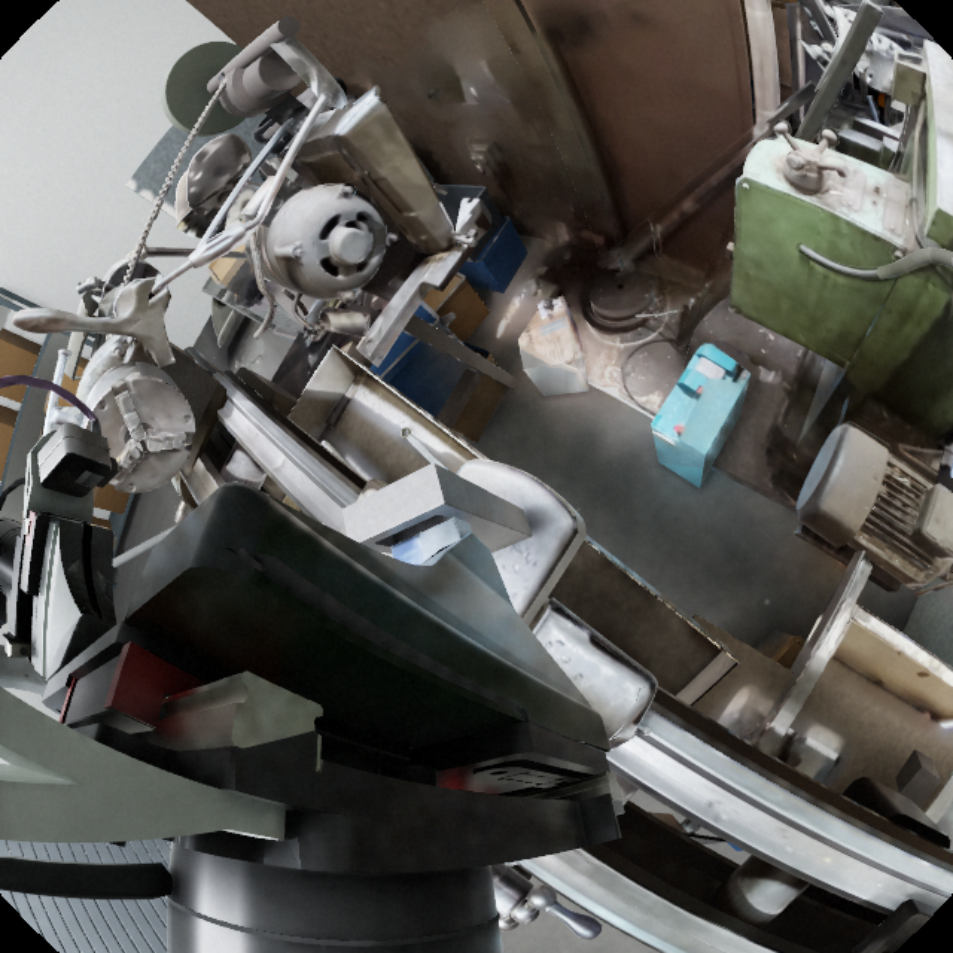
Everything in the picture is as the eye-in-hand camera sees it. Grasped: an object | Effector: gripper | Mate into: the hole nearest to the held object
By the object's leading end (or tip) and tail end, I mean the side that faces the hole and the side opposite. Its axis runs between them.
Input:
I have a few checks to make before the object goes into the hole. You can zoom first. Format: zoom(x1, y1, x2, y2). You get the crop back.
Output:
zoom(350, 430, 520, 600)
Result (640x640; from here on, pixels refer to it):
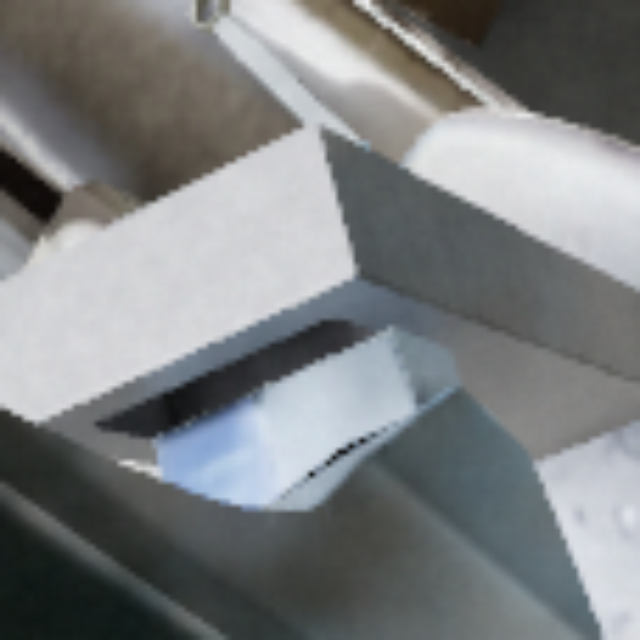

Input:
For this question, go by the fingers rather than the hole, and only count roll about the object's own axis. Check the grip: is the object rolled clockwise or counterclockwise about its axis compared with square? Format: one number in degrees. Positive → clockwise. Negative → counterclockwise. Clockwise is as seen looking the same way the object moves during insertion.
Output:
0

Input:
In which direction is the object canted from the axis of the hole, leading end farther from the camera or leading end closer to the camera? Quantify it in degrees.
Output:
farther, 2°

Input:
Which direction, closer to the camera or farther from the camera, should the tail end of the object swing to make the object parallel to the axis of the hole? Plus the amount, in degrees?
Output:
farther, 2°

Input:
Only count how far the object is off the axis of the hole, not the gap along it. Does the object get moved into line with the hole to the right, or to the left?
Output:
left

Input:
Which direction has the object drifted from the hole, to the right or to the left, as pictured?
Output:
It has drifted to the right.

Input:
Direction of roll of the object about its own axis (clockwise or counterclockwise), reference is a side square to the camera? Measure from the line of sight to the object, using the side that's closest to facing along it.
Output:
counterclockwise
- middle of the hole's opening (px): (246, 384)
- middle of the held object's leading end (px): (301, 394)
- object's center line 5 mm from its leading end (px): (314, 440)
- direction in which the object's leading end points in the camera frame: [-0.28, -0.86, 0.41]
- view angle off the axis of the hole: 72°
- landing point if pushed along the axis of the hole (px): (295, 368)
